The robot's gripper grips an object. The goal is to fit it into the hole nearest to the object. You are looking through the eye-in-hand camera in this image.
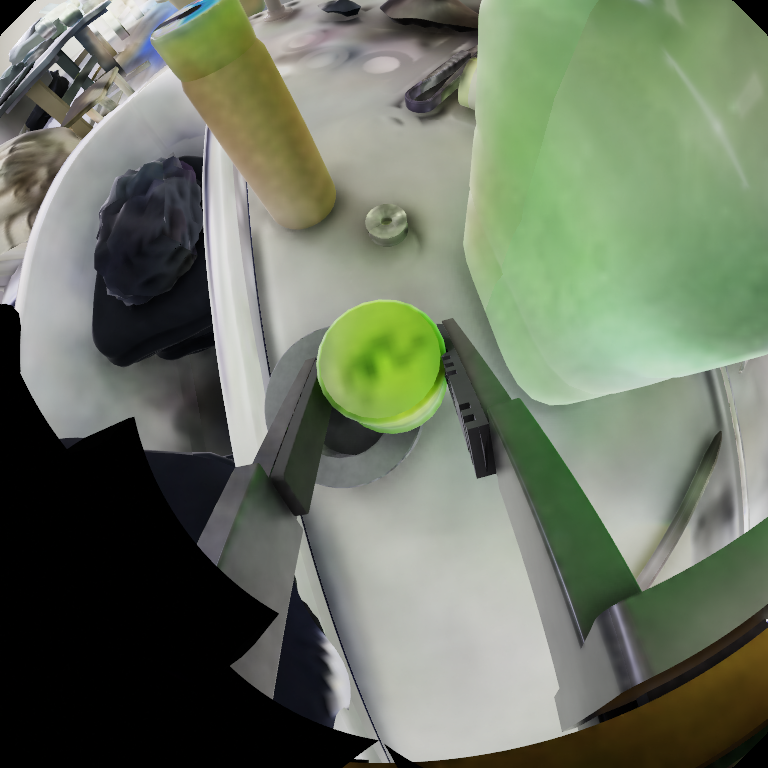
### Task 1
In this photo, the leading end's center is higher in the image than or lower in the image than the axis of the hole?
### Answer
Higher
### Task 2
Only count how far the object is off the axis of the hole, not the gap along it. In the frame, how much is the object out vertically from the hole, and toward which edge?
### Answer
8.3 mm, toward the top edge
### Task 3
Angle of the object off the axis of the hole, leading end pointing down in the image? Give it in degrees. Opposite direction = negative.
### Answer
+3
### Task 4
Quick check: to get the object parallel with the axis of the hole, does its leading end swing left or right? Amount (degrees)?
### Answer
3° left
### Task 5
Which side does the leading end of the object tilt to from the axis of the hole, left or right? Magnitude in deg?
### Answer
3° right
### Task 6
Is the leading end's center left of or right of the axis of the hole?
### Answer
Right
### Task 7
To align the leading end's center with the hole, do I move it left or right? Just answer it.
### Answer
Left
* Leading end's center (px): (392, 379)
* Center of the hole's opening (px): (338, 404)
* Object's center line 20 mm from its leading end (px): (380, 365)
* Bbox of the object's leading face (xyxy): [340, 328, 447, 434]
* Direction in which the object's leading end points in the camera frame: [0.19, 0.19, 0.96]
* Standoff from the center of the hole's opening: 3.5 mm
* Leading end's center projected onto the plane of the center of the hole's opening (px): (393, 380)
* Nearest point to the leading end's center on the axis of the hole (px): (335, 404)
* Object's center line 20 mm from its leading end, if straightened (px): (384, 368)
